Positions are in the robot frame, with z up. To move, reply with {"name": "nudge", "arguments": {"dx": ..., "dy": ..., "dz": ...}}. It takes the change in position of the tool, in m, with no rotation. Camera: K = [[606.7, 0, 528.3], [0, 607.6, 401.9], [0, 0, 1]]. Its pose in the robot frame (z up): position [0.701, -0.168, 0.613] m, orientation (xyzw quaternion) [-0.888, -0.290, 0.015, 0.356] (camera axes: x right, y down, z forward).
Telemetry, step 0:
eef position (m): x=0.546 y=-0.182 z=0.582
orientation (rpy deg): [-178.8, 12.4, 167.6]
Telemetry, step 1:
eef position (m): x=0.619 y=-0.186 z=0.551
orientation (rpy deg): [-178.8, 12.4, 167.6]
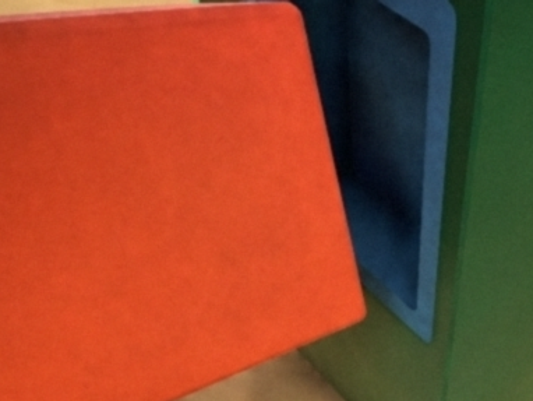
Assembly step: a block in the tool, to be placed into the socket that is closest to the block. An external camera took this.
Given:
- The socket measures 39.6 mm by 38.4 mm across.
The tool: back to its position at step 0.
{"name": "nudge", "arguments": {"dx": -0.073, "dy": 0.004, "dz": 0.031}}
